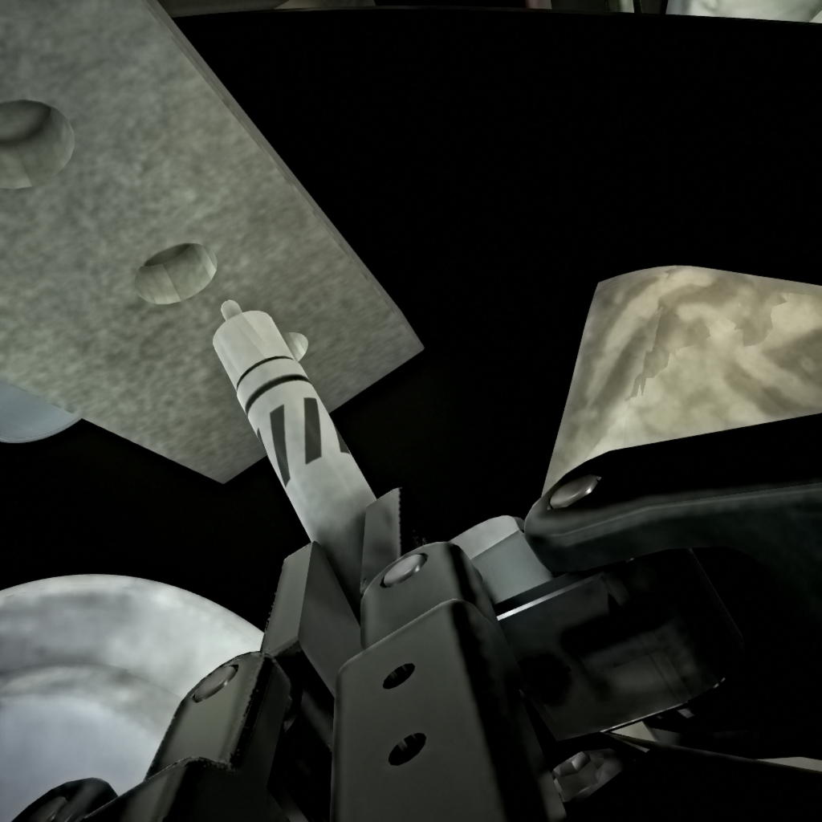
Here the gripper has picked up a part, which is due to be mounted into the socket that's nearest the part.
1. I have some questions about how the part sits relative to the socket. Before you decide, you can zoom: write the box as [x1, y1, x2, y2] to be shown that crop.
[0, 120, 400, 520]
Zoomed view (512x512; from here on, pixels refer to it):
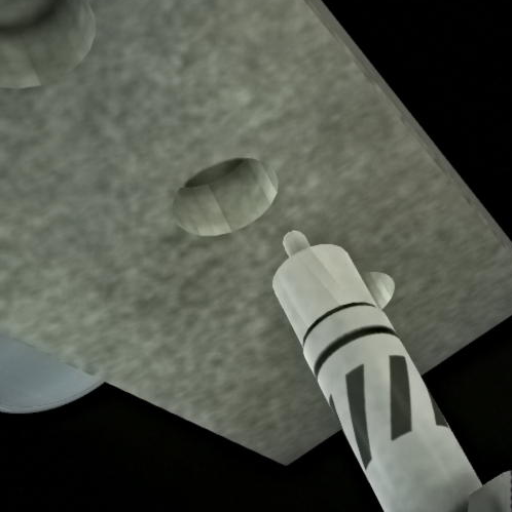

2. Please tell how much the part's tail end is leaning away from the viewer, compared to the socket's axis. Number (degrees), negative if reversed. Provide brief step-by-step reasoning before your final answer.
If it were straight, the part would be seen about 54° from end-on
It's seen about 52° from end-on
Its tail end leans 54 - 52 = 2° toward the viewer, so its leading end points away from the viewer
Answer: -2

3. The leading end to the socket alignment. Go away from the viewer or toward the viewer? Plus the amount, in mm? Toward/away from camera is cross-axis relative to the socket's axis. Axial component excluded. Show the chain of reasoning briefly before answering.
Leading end at (290, 234), socket at (226, 198)
Gap along the axis ≈ 14.2 mm
Pushed straight in, it lands at (251, 161)
Its miss has a component of 22.2 px toward the viewer
Scale that way ≈ 4.53 px/mm
Offset = 22.2 / 4.53 = 4.9 mm
Answer: 4.9 mm away
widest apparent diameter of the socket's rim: 111 px
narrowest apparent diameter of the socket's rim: 70 px
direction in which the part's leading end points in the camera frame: [-0.47, -0.76, 0.44]
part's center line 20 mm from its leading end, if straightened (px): (350, 346)
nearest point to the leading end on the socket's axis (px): (263, 270)
